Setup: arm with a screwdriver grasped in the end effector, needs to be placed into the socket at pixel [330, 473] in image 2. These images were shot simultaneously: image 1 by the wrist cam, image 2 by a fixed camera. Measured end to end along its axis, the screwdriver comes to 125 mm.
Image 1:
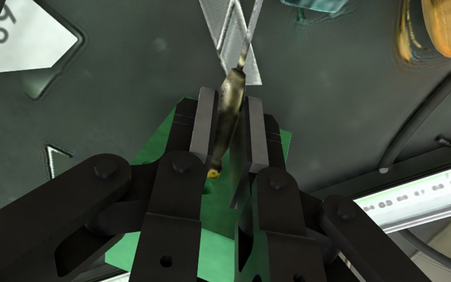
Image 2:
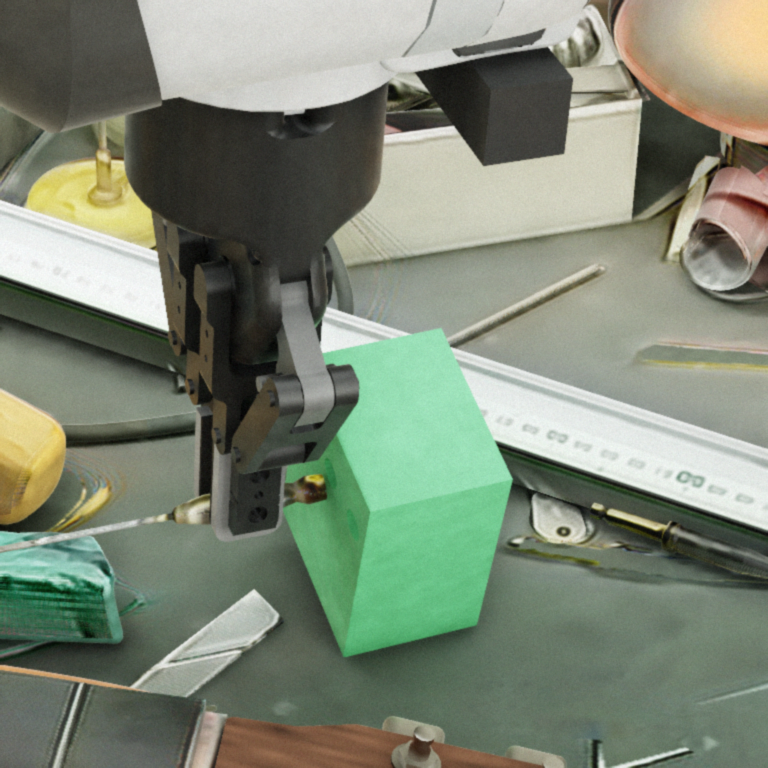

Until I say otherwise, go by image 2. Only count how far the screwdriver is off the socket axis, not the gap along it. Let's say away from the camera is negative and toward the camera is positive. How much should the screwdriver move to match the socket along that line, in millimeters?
+7.2 mm

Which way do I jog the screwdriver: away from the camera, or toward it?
toward

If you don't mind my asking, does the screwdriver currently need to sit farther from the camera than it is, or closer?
closer

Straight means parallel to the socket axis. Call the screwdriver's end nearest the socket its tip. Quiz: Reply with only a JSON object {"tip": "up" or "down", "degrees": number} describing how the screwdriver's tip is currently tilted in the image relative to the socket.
{"tip": "down", "degrees": 2}

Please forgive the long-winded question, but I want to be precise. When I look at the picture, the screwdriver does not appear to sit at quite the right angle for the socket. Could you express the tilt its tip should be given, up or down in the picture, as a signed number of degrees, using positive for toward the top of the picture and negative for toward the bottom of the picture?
+2°

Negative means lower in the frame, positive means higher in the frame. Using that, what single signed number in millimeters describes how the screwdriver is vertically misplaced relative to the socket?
-3.6 mm
